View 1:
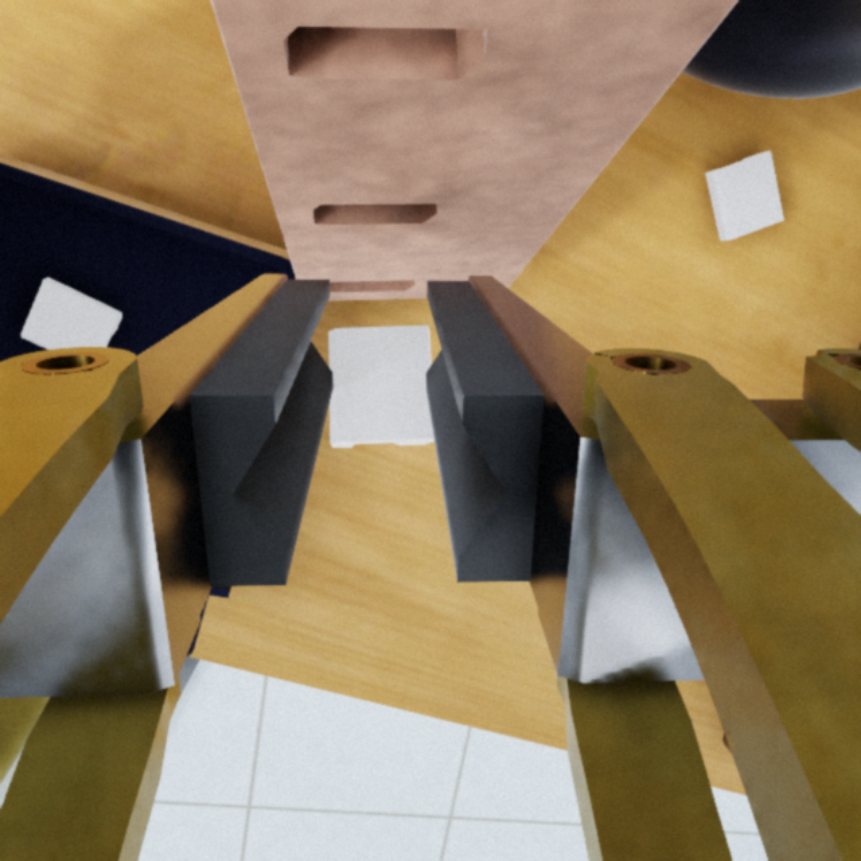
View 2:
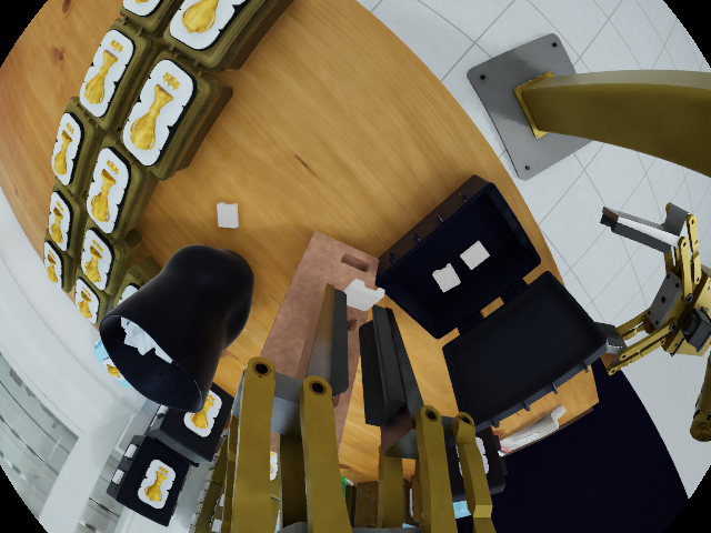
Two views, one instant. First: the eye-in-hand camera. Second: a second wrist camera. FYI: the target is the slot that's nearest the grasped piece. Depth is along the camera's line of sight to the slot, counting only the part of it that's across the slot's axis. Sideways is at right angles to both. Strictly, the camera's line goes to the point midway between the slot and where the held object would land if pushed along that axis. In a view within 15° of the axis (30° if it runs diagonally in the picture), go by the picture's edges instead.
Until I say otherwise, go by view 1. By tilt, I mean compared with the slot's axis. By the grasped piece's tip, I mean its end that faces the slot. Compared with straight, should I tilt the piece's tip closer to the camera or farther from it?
Closer to the camera.

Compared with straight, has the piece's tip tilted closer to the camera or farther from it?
Farther from the camera.

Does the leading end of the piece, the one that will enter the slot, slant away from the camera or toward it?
away

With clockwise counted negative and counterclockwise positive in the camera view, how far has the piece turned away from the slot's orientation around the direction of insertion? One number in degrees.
+4°

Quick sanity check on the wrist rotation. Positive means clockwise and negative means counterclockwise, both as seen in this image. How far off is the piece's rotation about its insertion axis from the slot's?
-4°
